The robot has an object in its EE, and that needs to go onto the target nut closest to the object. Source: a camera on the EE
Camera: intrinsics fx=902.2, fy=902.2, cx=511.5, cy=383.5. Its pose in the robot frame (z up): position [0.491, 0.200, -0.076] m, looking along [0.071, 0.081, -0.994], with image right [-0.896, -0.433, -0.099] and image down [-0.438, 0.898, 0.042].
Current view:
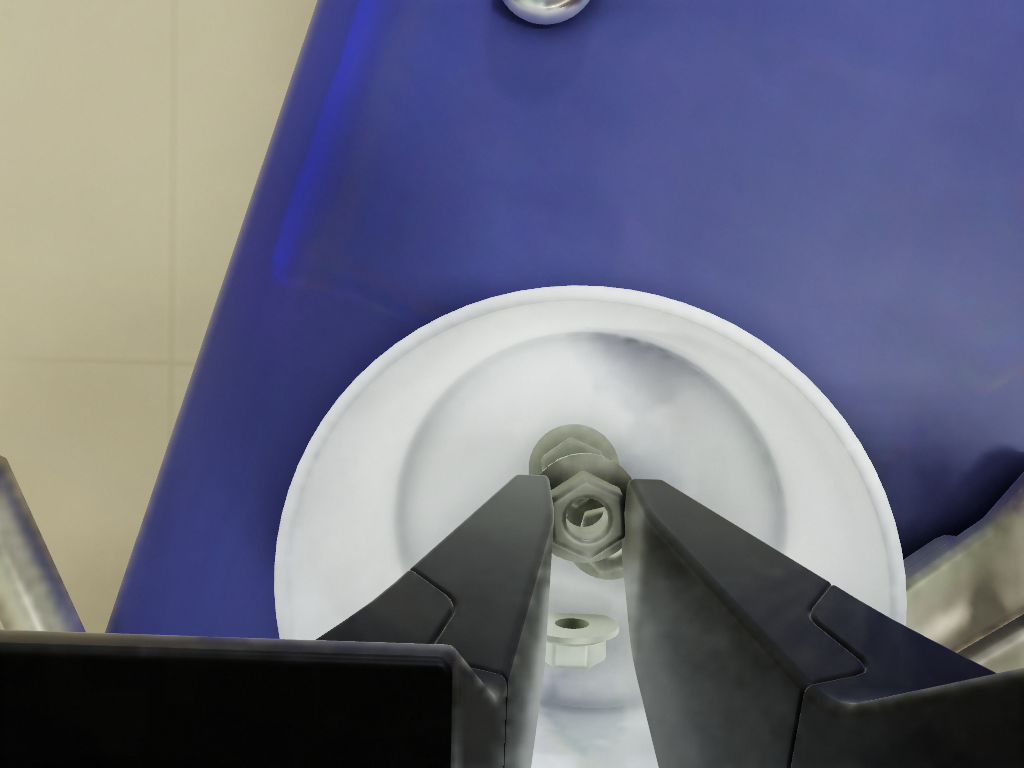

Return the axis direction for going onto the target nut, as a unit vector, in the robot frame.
[0.00, 0.00, -1.00]

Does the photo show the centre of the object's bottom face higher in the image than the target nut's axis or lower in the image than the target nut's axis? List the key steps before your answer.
Leading end at [583, 506], target nut at [573, 473]
Gap along the axis ≈ 21.1 mm
Pushed straight on, it lands at [586, 481]
Its miss has a component of 7.7 px toward the bottom of the picture
Scale that way ≈ 6.71 px/mm
Offset = 7.7 / 6.71 = 1.1 mm
So: Lower

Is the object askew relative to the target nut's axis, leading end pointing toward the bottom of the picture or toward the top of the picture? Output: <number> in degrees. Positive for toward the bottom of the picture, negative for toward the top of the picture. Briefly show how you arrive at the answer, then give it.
Leading end at [583, 506]
10 mm back along its center line: [590, 531]
If it were straight, that would be at [581, 522]
The difference has a component of 9.3 px toward the bottom of the picture
At about 8.71 px/mm, that's 9.3 / 8.71 = 1.1 mm
Its back end leans asin(1.1 / 10) = 6° that way, so its leading end points toward the top of the picture
So: -6

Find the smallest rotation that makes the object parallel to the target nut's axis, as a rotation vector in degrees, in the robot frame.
[3, 8, 0]

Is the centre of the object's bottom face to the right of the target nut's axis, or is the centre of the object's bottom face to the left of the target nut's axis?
Right

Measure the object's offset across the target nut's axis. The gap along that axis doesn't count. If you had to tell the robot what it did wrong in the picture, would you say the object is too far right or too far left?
I'd say it's too far right.

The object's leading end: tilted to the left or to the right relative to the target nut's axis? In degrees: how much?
6° left

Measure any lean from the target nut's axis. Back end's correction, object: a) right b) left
b

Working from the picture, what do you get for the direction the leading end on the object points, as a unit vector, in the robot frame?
[0.14, -0.05, -0.99]
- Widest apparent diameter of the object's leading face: 112 px
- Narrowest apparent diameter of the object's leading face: 107 px
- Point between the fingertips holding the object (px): [575, 518]
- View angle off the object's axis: 17°
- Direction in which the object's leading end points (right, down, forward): [0.00, -0.15, 0.99]
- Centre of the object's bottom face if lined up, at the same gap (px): [567, 497]
